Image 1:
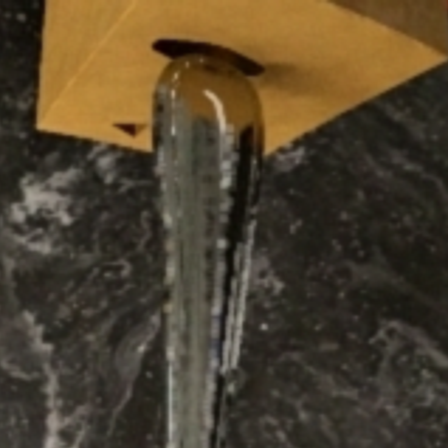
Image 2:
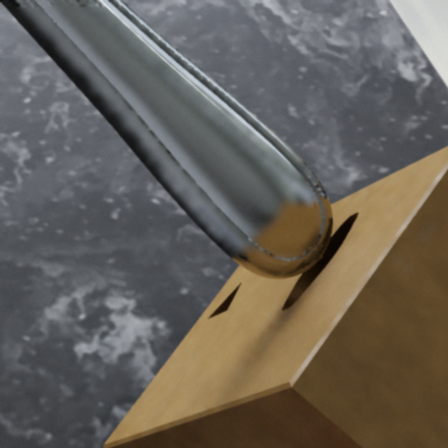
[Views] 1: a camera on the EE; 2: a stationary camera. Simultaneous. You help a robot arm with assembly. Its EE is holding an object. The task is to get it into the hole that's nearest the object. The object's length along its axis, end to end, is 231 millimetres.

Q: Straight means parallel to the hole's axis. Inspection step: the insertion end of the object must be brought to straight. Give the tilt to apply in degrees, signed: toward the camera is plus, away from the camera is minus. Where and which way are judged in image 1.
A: 5°
